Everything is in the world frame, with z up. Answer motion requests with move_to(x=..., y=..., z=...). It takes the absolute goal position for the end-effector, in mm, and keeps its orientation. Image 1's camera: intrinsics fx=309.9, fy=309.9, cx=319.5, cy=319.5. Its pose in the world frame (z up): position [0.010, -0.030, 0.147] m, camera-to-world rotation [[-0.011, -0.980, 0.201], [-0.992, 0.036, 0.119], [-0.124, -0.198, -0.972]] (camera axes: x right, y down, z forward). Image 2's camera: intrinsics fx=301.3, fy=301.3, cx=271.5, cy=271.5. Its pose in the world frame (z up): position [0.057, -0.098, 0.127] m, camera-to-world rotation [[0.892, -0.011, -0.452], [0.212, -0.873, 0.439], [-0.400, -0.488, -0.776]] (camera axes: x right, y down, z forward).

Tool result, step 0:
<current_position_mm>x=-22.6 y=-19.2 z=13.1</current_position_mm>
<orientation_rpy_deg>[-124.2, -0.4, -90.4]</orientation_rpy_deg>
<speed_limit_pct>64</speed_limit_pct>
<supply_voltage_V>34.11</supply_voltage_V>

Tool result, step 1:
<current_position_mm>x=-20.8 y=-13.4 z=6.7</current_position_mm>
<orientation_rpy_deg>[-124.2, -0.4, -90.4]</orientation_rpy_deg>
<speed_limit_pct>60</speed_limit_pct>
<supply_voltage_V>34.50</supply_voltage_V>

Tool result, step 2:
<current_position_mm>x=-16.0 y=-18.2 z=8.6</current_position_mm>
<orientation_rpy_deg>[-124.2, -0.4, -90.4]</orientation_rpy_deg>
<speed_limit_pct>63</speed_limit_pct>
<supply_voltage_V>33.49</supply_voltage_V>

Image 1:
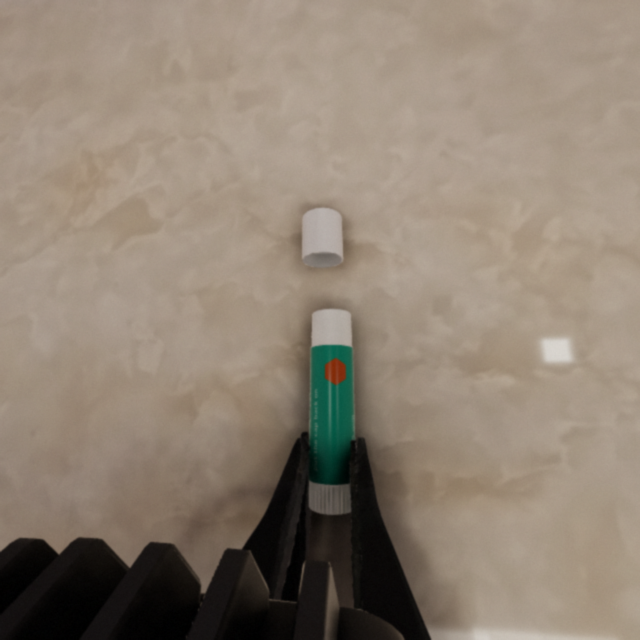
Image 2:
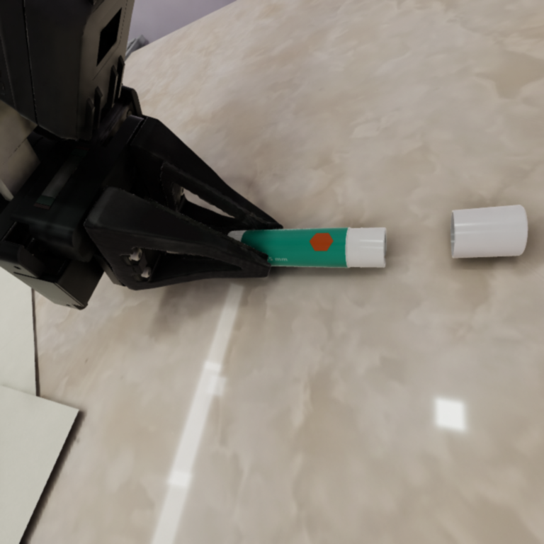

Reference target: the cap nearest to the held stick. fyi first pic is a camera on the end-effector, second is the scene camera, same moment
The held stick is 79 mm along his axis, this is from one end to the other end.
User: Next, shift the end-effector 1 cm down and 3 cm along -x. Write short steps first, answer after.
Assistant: Now at x=-16.0 y=-18.2 z=8.6
Move by x=-30.0 y=0.0 z=-10.0
x: -16.0 - 30.0 = -46.0
y: -18.2 + 0.0 = -18.2
z: 8.6 - 10.0 = -1.4
Answer: move_to(x=-46.0, y=-18.2, z=-1.4)

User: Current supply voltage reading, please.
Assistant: 33.49 V
